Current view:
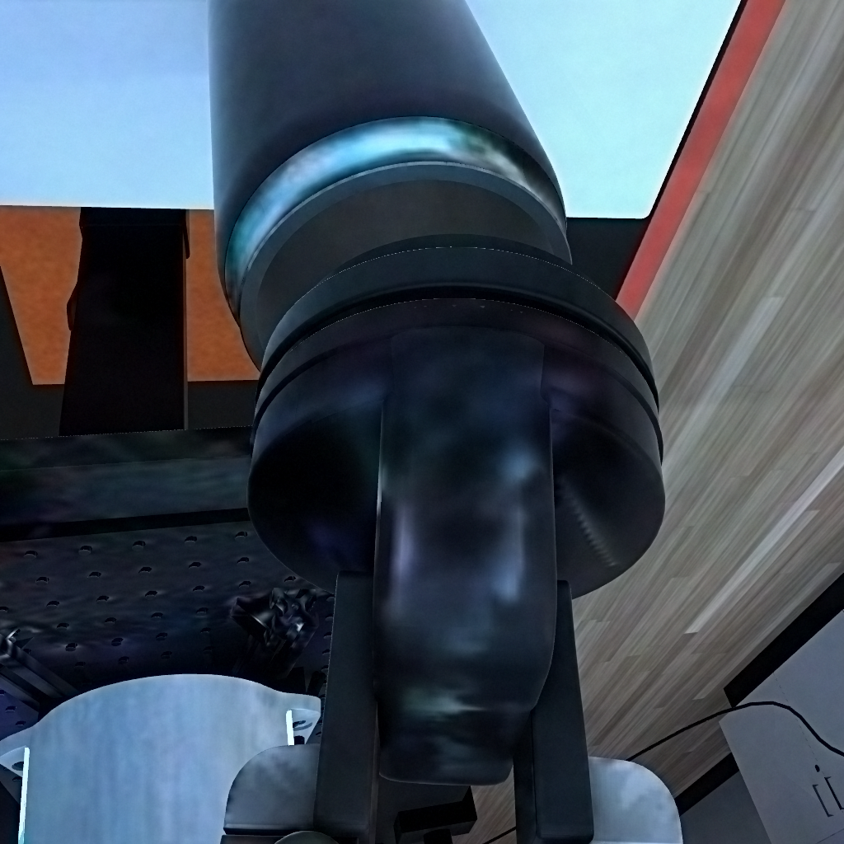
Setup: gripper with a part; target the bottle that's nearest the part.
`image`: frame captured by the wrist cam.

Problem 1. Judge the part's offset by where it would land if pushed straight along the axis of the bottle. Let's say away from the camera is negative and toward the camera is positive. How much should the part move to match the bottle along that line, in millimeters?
-4.1 mm
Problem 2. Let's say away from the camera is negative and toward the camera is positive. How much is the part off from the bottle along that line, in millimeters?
+4.1 mm
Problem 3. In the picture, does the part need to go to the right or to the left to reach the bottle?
It needs to go to the left.
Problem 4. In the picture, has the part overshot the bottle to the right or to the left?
It has overshot to the right.
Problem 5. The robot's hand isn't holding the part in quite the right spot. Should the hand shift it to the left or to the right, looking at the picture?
It should shift it to the left.
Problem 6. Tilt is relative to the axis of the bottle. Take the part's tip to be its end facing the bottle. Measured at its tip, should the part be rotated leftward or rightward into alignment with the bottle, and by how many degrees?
Leftward, 13°
